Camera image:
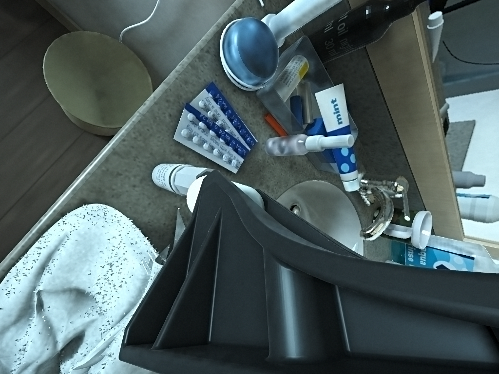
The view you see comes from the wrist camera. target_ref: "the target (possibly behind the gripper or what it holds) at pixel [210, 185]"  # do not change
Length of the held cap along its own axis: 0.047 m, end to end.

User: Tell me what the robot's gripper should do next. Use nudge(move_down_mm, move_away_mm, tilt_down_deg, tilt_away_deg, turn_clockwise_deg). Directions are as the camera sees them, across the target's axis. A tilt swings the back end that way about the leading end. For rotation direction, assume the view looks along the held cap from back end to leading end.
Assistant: nudge(-7.9, 1.6, -5, 1, 0)

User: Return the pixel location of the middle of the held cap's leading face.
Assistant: (207, 196)

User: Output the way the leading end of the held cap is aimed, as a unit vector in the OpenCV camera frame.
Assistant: [-0.56, -0.18, 0.81]

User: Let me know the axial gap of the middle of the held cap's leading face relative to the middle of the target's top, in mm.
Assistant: 3 mm

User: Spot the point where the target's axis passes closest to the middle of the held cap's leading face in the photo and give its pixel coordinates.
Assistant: (212, 185)

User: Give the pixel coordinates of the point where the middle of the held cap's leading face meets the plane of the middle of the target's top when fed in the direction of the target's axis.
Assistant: (205, 195)
